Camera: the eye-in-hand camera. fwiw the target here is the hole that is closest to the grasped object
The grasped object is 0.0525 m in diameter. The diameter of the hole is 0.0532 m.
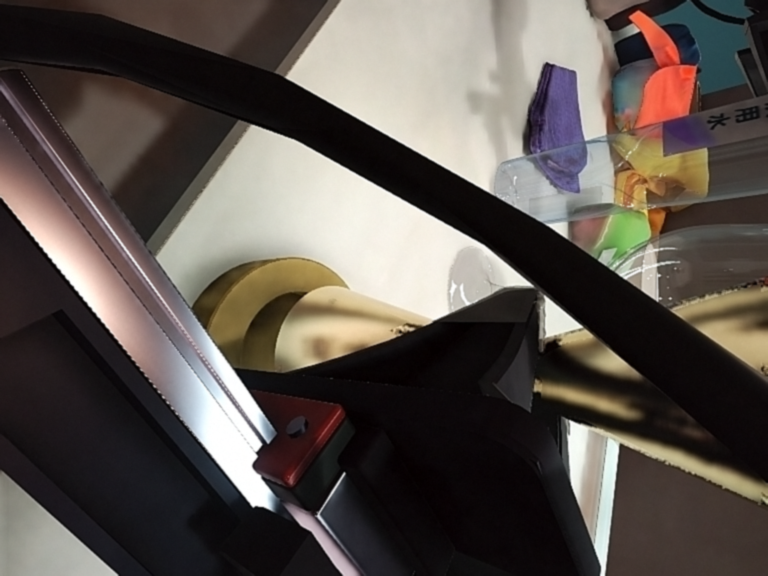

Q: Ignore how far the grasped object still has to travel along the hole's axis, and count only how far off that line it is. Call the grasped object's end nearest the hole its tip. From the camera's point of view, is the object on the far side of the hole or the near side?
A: The near side
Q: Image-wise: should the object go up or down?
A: Down
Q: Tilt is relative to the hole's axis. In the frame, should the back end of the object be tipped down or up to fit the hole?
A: down
